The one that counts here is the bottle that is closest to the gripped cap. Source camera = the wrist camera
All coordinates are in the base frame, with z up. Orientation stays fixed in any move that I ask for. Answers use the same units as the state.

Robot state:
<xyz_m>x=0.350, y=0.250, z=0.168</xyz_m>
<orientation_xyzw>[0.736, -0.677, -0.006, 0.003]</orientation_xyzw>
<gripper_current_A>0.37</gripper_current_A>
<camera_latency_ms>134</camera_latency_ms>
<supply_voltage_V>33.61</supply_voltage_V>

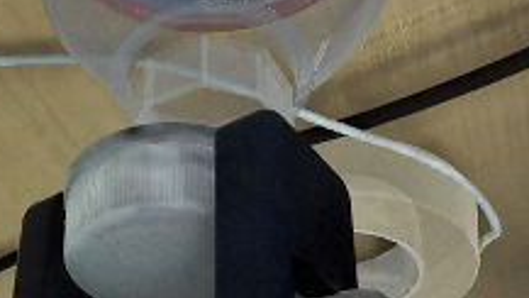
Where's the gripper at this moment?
x=0.350, y=0.250, z=0.168
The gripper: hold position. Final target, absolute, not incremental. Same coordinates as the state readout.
x=0.350, y=0.250, z=0.168
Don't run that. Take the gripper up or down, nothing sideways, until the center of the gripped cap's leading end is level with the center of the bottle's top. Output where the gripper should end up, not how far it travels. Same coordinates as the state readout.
x=0.350, y=0.250, z=0.156
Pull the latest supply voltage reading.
33.61 V
